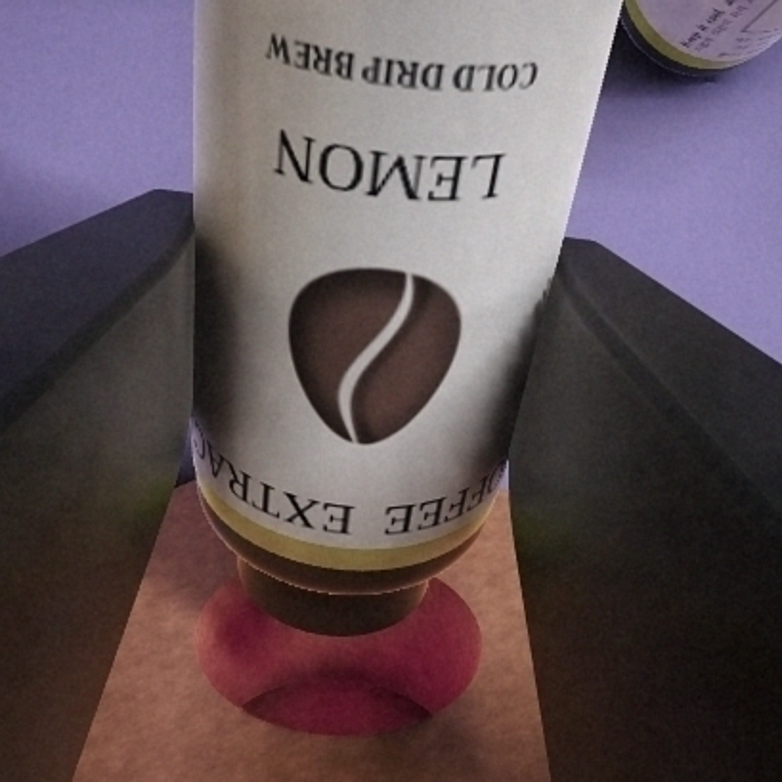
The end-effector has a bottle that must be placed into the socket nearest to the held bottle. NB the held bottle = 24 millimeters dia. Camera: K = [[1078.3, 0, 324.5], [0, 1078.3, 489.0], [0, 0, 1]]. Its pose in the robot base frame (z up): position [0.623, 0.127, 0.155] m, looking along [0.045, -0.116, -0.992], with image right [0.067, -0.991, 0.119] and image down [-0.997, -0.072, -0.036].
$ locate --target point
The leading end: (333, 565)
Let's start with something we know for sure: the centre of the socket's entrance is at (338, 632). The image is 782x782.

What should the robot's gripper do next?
Tilt the bottle's tail end 4° left and 9° to the far side, pivoting on its leading end. Move the bottle 0.06 cm right. Then push it straight in.
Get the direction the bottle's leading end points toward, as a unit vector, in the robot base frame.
[-0.73, -0.05, -0.68]
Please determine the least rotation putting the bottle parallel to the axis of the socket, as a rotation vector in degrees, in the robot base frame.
[-2, 9, 2]
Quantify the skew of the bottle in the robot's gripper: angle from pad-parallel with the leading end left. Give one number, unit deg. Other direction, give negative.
-1
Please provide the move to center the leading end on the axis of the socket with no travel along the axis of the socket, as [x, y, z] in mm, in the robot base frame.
[0.0, -0.6, 0.1]
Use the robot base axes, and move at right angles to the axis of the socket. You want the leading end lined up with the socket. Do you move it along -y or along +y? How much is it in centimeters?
-y, 0.06 cm
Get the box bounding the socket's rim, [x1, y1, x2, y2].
[195, 550, 481, 735]
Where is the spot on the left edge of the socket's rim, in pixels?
(194, 627)
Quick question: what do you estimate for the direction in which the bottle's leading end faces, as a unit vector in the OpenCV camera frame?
[-0.08, 0.76, 0.64]
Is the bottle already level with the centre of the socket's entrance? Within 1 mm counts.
no
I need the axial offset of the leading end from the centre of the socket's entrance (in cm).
0.72 cm
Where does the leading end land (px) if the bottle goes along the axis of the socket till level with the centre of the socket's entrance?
(331, 632)
